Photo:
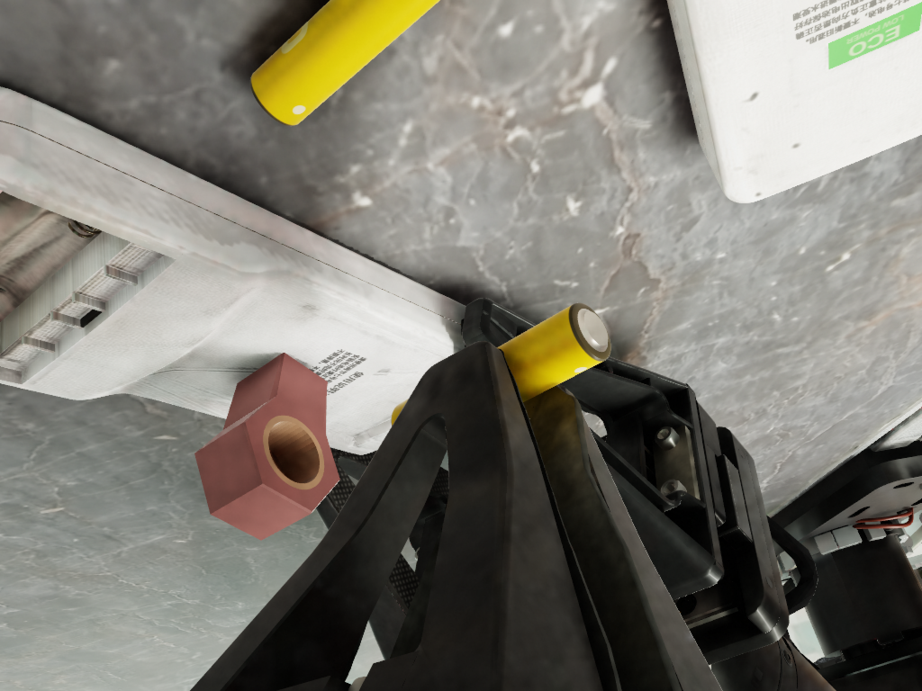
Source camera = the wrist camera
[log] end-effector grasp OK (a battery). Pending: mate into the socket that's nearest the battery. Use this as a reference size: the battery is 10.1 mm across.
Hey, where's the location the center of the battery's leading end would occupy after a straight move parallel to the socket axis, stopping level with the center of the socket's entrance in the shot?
(311, 484)
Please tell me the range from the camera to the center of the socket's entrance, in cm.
17.8 cm
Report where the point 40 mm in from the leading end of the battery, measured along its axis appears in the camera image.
(578, 338)
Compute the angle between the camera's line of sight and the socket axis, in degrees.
50°
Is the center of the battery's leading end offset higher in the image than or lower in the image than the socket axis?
lower
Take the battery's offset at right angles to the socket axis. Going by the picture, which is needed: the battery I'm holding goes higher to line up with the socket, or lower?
higher
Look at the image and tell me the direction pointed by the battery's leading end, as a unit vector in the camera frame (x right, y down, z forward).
[-0.71, 0.42, 0.56]
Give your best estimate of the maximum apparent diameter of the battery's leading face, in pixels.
55 px
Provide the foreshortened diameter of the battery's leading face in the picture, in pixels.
35 px
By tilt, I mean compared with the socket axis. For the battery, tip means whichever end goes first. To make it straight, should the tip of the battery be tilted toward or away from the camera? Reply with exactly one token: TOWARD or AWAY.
TOWARD
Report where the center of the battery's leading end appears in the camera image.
(406, 431)
